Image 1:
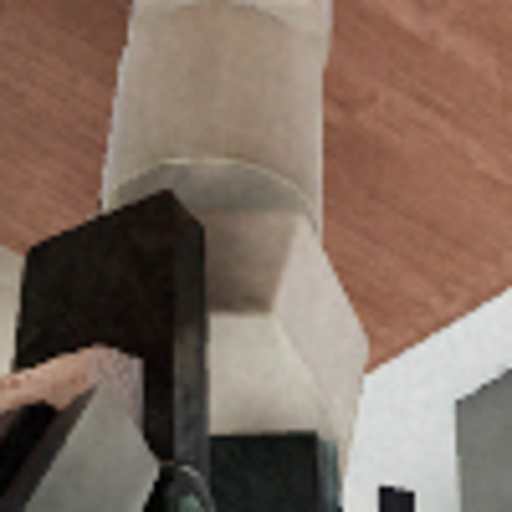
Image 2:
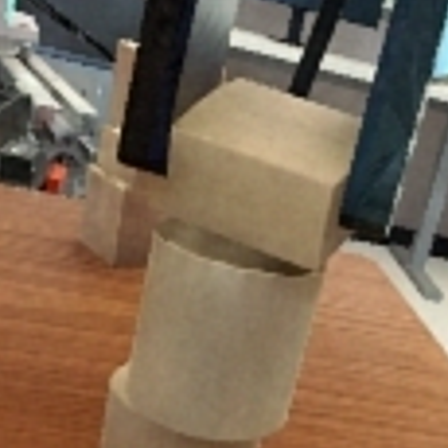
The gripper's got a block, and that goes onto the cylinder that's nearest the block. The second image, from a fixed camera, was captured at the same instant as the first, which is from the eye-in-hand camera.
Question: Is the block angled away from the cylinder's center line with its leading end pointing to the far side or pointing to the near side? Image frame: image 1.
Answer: near side
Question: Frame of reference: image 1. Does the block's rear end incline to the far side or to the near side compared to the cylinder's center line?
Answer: far side
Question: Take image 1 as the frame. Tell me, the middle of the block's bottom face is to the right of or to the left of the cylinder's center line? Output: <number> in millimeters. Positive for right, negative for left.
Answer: 3.3
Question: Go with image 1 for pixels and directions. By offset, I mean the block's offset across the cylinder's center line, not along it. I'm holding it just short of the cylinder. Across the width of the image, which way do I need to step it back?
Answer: To the left.
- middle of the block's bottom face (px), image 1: (232, 280)
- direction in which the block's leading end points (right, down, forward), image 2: [-0.21, 0.80, 0.56]
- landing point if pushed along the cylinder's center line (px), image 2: (260, 243)
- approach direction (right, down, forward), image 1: [0.08, -0.69, 0.72]
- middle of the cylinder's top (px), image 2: (243, 243)
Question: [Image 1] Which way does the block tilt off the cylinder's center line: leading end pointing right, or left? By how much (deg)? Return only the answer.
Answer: right, 11.9°
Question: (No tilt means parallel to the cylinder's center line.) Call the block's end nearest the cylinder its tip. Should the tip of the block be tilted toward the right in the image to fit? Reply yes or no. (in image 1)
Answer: no
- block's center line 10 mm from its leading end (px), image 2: (277, 151)
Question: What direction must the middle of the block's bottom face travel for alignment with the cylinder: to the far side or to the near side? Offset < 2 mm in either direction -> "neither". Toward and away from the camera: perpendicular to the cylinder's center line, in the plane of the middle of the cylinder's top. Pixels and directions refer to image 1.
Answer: neither
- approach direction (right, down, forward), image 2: [-0.25, 0.91, 0.34]
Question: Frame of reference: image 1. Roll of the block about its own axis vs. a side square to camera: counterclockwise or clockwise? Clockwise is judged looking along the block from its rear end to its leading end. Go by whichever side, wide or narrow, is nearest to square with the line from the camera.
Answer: counterclockwise
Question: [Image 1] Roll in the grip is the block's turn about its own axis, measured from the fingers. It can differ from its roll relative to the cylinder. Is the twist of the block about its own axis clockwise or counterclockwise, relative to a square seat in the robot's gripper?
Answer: clockwise
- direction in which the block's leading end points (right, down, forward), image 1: [0.29, -0.75, 0.60]
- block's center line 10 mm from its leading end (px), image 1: (210, 348)
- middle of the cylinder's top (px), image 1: (209, 238)
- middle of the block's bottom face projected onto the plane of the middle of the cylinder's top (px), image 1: (234, 242)
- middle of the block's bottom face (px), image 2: (268, 208)
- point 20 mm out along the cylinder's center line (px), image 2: (270, 122)
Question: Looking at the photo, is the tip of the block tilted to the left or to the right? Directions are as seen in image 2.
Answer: To the right.
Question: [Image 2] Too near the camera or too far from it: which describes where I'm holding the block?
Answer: Too far from it.
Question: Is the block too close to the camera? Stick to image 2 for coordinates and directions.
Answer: No.
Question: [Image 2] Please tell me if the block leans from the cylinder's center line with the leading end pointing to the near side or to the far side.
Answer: far side
